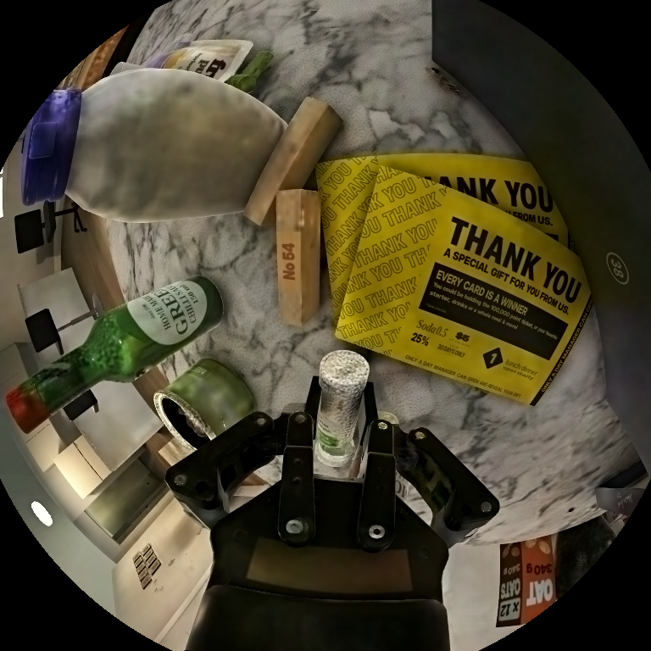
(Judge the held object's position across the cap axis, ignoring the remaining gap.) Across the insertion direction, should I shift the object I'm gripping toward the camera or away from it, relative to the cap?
I should shift it toward the camera.
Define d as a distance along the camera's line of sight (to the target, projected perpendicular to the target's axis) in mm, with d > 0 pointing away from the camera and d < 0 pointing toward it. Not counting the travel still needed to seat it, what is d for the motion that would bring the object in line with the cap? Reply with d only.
-2.6
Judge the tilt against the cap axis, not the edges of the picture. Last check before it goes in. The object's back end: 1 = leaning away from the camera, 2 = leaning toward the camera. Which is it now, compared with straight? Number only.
2
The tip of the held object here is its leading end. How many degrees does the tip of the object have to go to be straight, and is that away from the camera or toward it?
10.6°, toward the camera
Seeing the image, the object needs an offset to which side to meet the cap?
The right
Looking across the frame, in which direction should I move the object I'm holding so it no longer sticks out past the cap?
To the right.
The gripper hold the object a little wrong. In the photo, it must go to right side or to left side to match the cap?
Right side
